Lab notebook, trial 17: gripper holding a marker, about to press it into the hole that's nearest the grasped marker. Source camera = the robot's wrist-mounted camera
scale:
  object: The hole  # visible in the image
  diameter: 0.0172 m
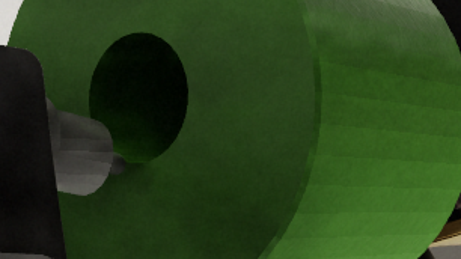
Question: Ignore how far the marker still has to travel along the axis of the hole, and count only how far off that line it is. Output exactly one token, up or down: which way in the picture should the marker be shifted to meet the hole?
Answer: up

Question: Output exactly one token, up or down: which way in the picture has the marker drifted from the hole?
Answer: down

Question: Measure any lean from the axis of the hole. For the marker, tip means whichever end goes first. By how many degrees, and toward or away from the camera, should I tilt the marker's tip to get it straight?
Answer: 4 degrees, away from the camera.

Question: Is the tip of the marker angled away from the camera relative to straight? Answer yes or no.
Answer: no

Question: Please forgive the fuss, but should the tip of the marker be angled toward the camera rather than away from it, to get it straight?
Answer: No

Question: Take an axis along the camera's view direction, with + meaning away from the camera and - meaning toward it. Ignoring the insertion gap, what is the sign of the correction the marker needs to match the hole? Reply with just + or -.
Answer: -

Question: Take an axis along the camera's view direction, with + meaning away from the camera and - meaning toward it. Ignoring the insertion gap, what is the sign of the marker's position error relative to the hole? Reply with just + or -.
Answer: +

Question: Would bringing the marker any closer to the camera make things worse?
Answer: No

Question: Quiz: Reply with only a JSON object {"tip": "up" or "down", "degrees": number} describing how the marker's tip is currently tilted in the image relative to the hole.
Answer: {"tip": "down", "degrees": 8}

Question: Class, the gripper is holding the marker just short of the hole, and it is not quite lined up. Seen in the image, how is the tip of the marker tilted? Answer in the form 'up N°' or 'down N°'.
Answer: down 8°
